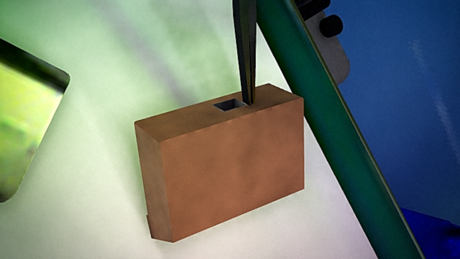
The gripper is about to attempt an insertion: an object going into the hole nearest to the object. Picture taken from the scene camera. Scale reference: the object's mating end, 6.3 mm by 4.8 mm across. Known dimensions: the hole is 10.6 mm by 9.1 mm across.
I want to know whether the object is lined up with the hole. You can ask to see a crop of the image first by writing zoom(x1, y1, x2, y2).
zoom(180, 20, 320, 160)
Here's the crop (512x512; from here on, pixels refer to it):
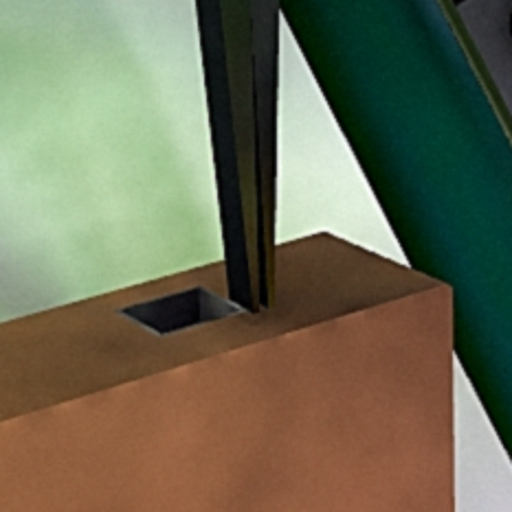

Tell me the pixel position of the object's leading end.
(251, 303)

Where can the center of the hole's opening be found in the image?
(180, 310)

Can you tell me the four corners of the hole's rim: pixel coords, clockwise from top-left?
(120, 310), (198, 288), (241, 310), (161, 334)

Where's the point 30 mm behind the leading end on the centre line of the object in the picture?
(239, 45)

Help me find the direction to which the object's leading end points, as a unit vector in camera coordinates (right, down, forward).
[0.06, 0.88, 0.47]

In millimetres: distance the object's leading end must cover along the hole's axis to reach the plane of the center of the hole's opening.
1.7 mm

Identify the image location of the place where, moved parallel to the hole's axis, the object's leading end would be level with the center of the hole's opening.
(252, 317)

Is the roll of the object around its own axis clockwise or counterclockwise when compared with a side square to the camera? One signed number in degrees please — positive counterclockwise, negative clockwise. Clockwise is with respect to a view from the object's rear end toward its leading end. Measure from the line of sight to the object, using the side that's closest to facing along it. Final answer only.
34

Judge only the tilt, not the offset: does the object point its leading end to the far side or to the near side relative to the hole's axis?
Far side

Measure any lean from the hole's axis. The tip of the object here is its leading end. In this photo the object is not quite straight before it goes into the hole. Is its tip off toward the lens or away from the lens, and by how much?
Away from the lens, 4°

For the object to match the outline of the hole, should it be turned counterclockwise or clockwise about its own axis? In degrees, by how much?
Clockwise, 1°

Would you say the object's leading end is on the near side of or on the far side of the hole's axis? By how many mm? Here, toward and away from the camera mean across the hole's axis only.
Near side, 3.5 mm

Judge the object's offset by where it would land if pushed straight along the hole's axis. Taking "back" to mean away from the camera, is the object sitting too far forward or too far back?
too far forward
